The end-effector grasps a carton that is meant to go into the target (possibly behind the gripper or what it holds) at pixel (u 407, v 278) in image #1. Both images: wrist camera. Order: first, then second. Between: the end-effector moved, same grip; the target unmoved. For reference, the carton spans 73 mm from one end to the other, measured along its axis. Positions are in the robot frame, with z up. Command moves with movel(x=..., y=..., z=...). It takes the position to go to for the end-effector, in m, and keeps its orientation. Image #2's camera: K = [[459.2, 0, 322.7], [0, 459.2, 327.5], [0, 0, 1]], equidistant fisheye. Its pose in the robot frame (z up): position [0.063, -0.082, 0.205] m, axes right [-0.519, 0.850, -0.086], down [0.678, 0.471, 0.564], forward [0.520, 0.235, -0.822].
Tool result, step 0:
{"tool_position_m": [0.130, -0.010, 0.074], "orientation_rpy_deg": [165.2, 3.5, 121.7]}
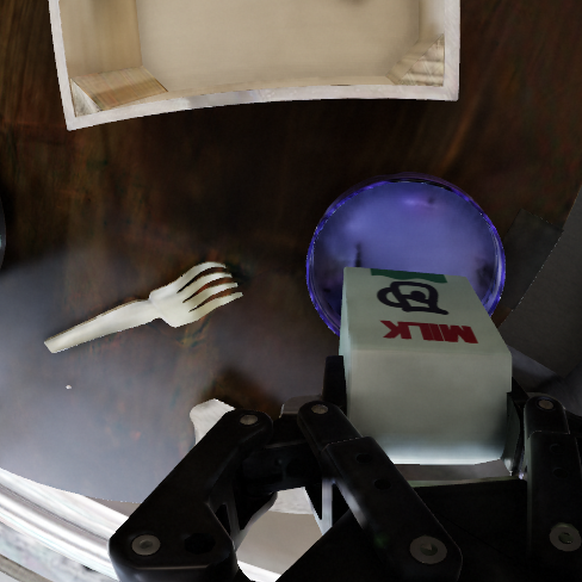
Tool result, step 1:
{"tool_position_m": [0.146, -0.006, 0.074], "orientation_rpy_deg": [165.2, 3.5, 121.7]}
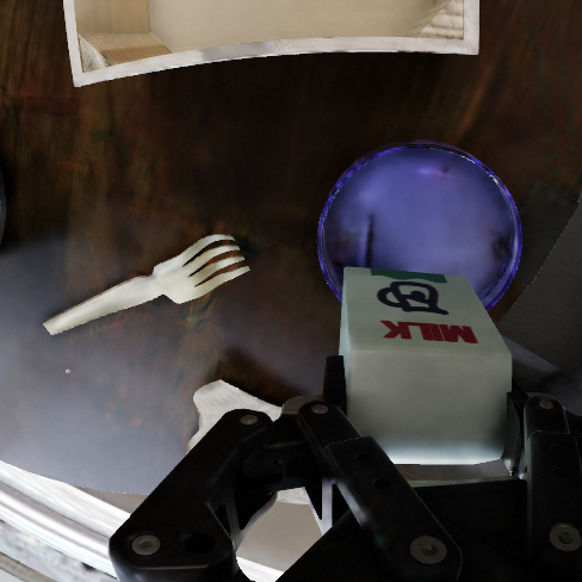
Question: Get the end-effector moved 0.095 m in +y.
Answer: movel(x=0.146, y=0.089, z=0.074)
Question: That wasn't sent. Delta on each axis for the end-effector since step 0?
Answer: [0.016, 0.004, 0.000]
